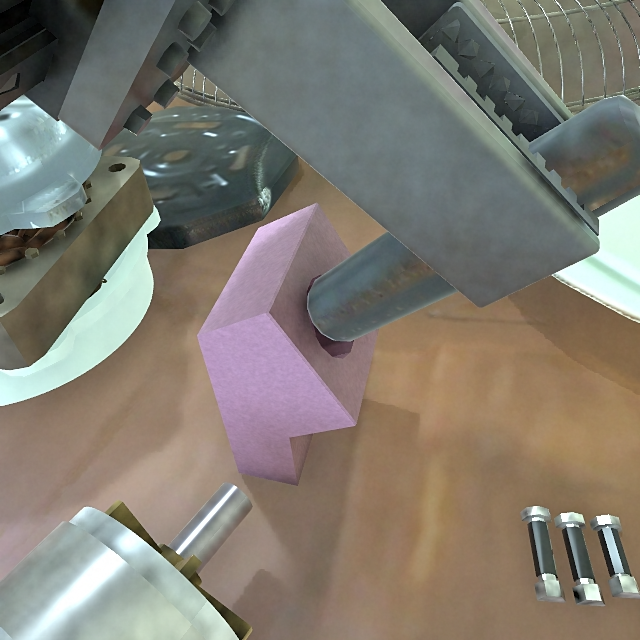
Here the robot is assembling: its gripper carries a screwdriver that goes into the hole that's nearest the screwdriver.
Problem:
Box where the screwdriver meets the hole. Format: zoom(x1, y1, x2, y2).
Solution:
zoom(250, 160, 470, 380)
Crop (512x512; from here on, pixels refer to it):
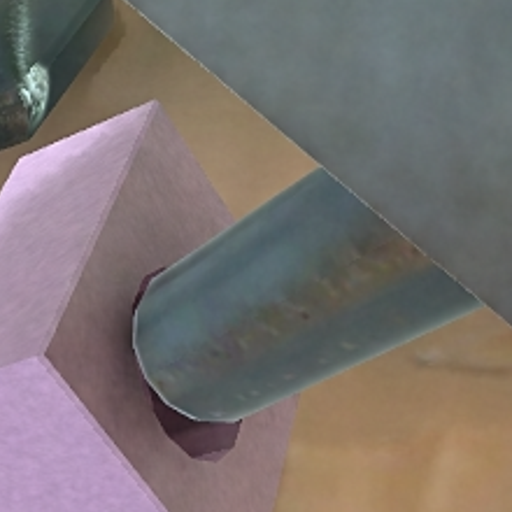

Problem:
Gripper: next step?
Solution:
Swing the screwdriver's rear end 9° down in the image and 14° farther from the camera, pivoting on its leading end. Shift the screwdriver 4.2 mm farther from the camera. Then guide it straight in.
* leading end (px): [184, 355]
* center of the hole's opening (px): [190, 363]
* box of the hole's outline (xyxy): [132, 268, 243, 461]
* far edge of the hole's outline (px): [235, 349]
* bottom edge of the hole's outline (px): [220, 461]
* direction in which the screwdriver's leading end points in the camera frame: [-0.62, 0.35, 0.70]
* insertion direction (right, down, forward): [-0.82, 0.25, 0.51]
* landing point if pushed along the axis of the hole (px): [169, 359]
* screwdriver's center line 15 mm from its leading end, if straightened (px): [304, 318]
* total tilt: 17°
